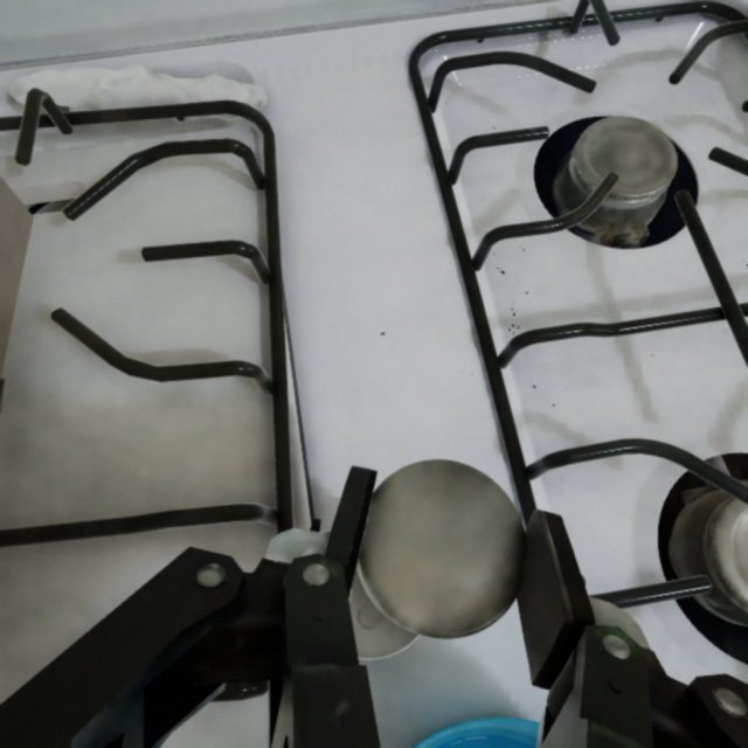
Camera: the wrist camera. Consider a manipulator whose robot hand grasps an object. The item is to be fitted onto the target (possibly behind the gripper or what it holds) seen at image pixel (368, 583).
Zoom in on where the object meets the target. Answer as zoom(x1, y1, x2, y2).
zoom(240, 318, 670, 748)
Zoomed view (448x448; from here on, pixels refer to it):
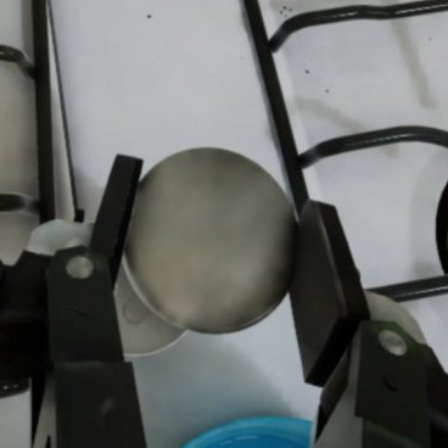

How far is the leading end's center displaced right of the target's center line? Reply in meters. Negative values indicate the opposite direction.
0.018

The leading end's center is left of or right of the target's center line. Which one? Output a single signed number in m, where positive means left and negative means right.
-0.018

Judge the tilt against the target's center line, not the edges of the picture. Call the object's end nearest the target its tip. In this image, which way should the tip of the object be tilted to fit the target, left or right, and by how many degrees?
Right, 5.2 degrees

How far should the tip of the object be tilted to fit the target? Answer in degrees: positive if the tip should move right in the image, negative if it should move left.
+5.2°

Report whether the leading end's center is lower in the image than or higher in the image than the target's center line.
higher

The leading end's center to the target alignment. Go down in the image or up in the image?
down

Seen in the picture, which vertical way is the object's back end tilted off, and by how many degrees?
Up, 3.1°

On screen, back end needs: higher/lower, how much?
Lower, 3.1°

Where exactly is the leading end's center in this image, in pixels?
[202, 240]

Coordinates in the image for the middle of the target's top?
[134, 276]

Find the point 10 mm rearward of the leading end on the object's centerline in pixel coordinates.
[210, 236]

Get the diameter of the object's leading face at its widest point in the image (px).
175 px

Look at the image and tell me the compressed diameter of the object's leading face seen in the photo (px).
161 px

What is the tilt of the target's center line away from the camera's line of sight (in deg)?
0.9°

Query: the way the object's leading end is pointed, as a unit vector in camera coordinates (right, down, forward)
[-0.09, 0.40, 0.91]

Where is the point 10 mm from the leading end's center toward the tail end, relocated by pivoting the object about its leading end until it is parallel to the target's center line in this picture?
[206, 238]

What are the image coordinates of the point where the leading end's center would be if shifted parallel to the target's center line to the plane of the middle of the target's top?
[200, 241]

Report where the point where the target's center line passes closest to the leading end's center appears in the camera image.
[134, 276]
